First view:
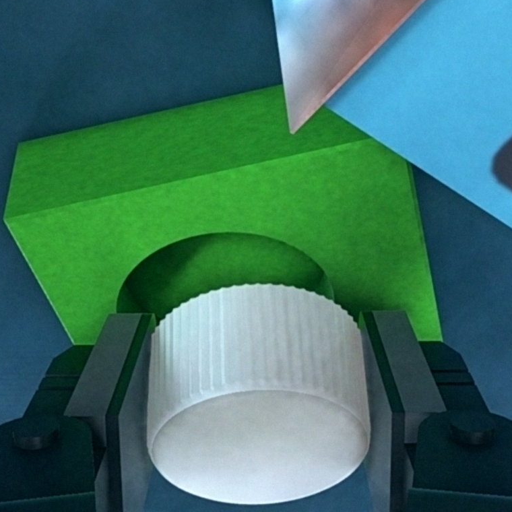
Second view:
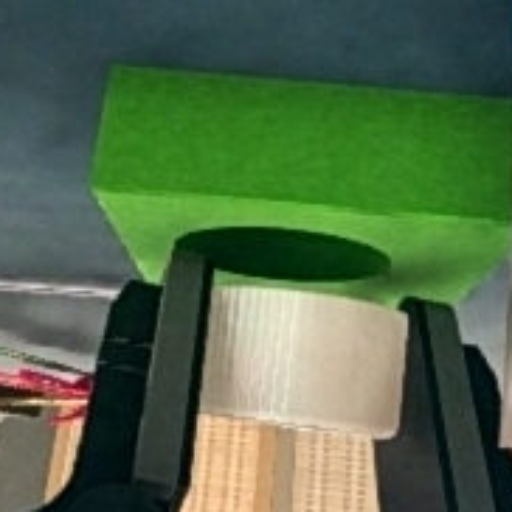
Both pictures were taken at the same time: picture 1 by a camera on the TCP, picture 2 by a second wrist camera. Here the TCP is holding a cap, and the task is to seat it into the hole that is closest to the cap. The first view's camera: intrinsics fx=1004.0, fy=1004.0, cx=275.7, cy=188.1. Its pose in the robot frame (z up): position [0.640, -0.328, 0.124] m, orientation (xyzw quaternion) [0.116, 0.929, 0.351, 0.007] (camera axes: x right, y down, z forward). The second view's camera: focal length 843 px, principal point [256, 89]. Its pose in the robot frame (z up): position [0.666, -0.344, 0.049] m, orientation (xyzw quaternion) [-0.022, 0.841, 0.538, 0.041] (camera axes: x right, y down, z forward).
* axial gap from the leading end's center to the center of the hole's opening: 6.5 mm
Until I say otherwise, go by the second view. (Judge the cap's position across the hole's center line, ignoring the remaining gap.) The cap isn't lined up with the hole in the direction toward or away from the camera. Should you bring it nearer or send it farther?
Nearer
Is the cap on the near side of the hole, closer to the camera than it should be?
No
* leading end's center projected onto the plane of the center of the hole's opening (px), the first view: [253, 318]
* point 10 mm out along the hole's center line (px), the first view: [228, 361]
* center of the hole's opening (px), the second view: [281, 257]
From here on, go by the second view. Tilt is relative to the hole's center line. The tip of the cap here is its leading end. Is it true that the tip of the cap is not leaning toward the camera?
No
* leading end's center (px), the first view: [255, 350]
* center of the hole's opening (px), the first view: [226, 311]
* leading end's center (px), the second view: [301, 304]
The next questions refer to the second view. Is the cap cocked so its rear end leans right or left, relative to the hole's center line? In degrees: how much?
left, 1.9°
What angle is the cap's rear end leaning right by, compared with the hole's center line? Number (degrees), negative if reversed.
-1.9
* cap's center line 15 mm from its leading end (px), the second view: [291, 406]
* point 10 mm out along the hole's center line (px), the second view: [276, 322]
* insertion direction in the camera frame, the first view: [-0.07, -0.65, 0.75]
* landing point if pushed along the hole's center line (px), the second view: [304, 263]
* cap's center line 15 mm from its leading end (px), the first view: [259, 437]
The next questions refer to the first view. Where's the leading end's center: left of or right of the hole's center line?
right
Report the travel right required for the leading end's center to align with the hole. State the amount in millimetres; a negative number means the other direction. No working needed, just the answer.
-4.2
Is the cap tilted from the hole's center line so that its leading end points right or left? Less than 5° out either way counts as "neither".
neither
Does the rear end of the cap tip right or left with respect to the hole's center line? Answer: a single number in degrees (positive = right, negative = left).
-1.1
